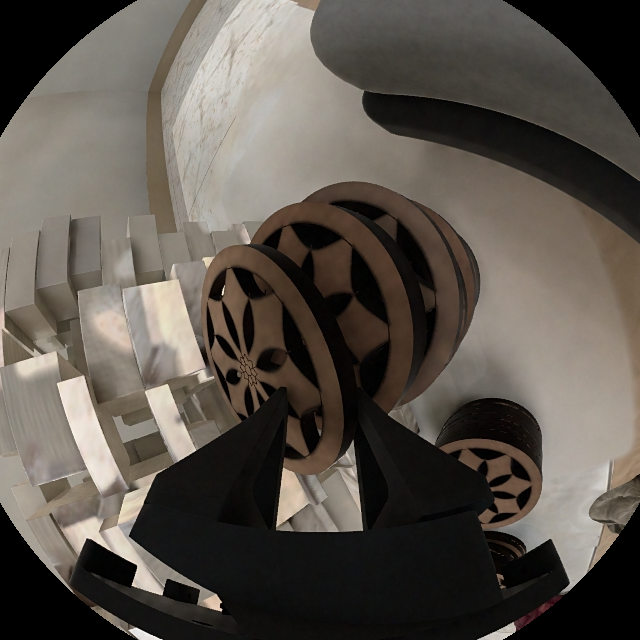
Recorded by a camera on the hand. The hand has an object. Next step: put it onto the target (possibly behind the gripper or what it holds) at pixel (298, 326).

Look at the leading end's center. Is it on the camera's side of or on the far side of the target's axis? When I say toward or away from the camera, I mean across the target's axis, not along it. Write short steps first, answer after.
Leading end at x=262, y=364, target at x=298, y=326
Gap along the axis ≈ 19.3 mm
Pushed straight on, it lands at x=287, y=355
Its miss has a component of 20.1 px away from the camera
Scale that way ≈ 1.01 px/mm
Offset = 20.1 / 1.01 = 19.9 mm
Final answer: far side
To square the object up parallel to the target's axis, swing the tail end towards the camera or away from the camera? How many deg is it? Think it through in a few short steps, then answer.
Leading end at x=262, y=364
10 mm back along its center line: x=247, y=370
If it were straight, that would be at x=247, y=370
The difference has a component of 0.1 px away from the camera
At about 0.76 px/mm, that's 0.1 / 0.76 = 0.1 mm
Its tail end leans asin(0.1 / 10) = 1° that way, so its leading end points towards the camera
Final answer: 1 degree towards
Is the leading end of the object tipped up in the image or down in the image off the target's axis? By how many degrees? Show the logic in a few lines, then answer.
Leading end at x=262, y=364
10 mm back along its center line: x=247, y=370
If it were straight, that would be at x=247, y=370
The difference has a component of 0.4 px down in the image
At about 1.79 px/mm, that's 0.4 / 1.79 = 0.2 mm
Its tail end leans asin(0.2 / 10) = 1° that way, so its leading end points up in the image
Final answer: 1 degree up
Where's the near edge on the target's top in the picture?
x=403, y=283
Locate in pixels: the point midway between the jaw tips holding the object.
x=320, y=397
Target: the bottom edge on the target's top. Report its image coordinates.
x=337, y=434
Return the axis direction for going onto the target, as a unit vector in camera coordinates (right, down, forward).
[0.69, -0.20, 0.70]
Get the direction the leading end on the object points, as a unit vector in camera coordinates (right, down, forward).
[0.69, -0.23, 0.69]
